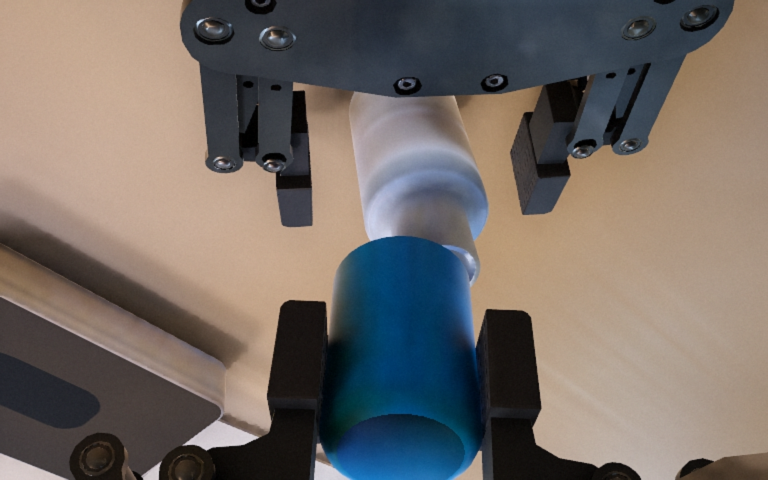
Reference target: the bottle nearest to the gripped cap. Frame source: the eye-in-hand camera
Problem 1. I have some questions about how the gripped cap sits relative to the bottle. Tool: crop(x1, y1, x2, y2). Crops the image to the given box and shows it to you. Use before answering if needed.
crop(250, 160, 570, 480)
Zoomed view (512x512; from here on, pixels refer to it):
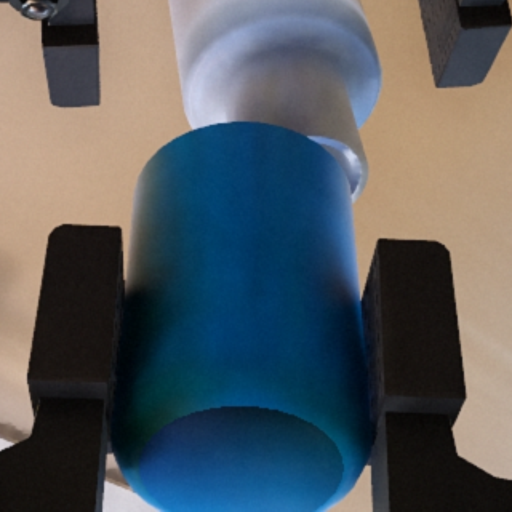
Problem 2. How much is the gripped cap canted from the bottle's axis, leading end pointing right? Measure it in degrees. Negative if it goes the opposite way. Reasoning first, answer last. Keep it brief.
Leading end at (242, 204)
30 mm back along its center line: (241, 408)
If it were straight, that would be at (279, 410)
The difference has a component of 36.6 px left
At about 9.81 px/mm, that's 36.6 / 9.81 = 3.7 mm
Its back end leans asin(3.7 / 30) = 7° that way, so its leading end points right
Answer: 7
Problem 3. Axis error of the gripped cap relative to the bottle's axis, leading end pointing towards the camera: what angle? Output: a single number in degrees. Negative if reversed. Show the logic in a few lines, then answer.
If it were straight, the gripped cap would be seen about 45° from end-on
It's seen about 44° from end-on
Its back end leans 45 - 44 = 1° closer to the camera, so its leading end points farther from the camera
Answer: -1
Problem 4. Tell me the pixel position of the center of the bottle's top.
(303, 179)
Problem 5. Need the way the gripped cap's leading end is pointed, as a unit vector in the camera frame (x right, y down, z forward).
[0.02, -0.65, 0.76]
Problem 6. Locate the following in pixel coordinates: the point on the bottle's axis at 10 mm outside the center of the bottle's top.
(317, 238)
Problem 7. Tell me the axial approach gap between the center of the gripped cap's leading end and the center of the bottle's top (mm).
3.4
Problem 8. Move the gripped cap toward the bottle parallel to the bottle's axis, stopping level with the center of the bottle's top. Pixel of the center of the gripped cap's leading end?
(239, 185)
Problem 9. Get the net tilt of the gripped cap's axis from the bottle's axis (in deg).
7
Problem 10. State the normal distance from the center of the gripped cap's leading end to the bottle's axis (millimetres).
7.9
